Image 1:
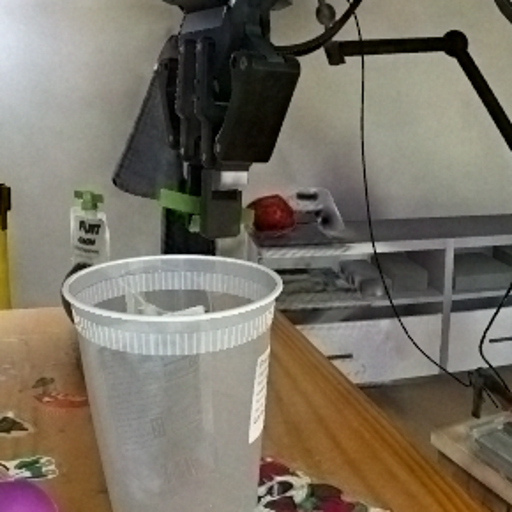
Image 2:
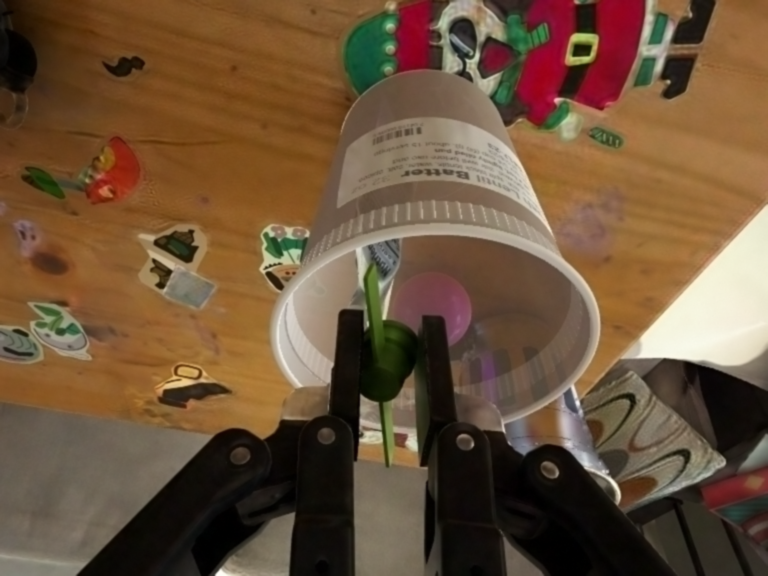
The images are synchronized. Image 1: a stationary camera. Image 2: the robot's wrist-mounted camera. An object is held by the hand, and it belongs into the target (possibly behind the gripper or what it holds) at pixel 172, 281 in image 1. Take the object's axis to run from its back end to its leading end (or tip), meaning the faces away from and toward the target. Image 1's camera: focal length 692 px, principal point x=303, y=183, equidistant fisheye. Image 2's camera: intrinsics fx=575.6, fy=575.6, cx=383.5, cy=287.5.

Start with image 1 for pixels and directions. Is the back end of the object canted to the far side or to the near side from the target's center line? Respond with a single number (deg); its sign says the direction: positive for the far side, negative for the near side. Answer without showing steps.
16
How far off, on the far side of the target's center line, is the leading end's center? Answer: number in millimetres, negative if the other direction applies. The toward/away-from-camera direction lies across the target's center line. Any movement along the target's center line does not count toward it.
25.9
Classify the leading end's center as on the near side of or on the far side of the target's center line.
far side
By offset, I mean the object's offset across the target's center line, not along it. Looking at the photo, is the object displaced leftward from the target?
No
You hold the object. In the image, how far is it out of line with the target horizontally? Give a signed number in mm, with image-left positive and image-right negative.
-18.5 mm
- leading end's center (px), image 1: x=205, y=233
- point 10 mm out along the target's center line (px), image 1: x=171, y=262
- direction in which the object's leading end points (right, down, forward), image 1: [-0.12, 0.98, -0.16]
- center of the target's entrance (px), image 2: x=432, y=351
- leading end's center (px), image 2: x=390, y=344
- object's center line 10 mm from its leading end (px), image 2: x=384, y=363
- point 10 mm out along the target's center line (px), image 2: x=433, y=373
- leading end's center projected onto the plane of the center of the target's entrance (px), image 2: x=391, y=297
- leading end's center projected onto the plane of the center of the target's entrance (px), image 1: x=206, y=267
